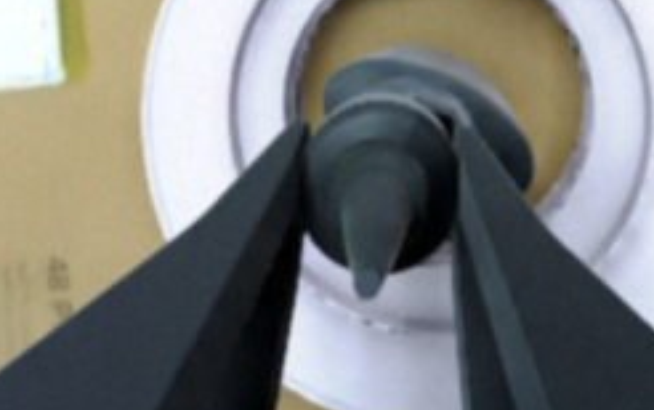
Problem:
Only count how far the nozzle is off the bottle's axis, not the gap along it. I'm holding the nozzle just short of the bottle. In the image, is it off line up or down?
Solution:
down
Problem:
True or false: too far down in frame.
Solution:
True
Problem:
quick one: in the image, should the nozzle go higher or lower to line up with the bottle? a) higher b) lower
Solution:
a
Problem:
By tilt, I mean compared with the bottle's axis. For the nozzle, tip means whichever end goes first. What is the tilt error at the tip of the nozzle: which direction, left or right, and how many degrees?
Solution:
Left, 6°
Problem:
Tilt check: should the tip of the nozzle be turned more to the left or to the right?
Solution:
right
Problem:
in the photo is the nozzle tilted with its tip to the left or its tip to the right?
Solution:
left
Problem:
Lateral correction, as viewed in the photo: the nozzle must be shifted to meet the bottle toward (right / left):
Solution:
Right
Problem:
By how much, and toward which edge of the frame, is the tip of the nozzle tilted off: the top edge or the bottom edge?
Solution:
2° toward the bottom edge
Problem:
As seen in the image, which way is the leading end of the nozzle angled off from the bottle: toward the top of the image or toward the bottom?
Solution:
bottom
